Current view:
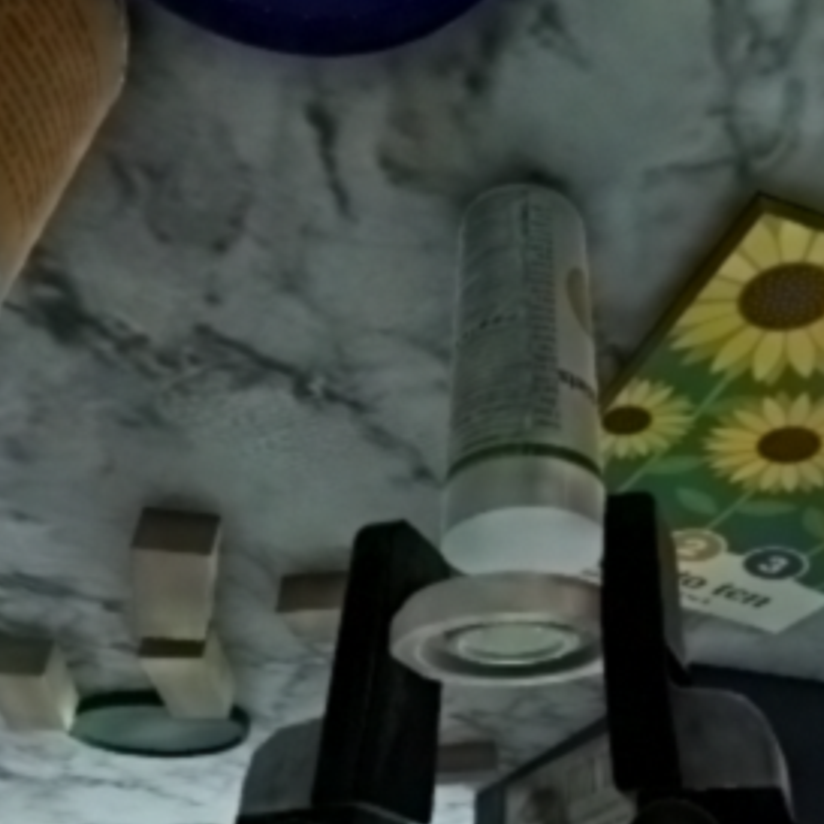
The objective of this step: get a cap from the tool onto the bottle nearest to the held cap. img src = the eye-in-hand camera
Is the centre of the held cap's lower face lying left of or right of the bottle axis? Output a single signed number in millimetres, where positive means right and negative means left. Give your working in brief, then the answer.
Leading end at [512, 611], bottle at [524, 547]
Gap along the axis ≈ 18.4 mm
Pushed straight on, it lands at [513, 496]
Its miss has a component of 11.0 px left
Scale that way ≈ 6.03 px/mm
Offset = 11.0 / 6.03 = 1.8 mm
Answer: -1.8

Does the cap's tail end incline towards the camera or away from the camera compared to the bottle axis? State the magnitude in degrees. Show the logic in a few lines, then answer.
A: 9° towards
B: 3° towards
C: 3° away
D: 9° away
If it were straight, the cap would be seen about 68° from end-on
It's seen about 71° from end-on
Its tail end leans 71 - 68 = 3° away from the camera, so its leading end points towards the camera
Answer: C

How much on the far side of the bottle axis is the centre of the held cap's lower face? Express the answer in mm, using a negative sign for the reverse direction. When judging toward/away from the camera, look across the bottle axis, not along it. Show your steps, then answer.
Leading end at [512, 611], bottle at [524, 547]
Gap along the axis ≈ 18.4 mm
Pushed straight on, it lands at [513, 496]
Its miss has a component of 51.8 px towards the camera
Scale that way ≈ 2.9 px/mm
Offset = 51.8 / 2.9 = 17.9 mm
Answer: -17.9

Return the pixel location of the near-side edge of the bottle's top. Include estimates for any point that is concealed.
[525, 506]

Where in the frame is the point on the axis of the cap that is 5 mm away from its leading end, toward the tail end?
[512, 647]

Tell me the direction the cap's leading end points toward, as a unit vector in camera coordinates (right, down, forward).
[-0.04, -0.77, 0.64]

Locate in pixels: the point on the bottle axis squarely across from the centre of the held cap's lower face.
[524, 656]

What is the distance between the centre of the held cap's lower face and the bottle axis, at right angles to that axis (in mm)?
17.9
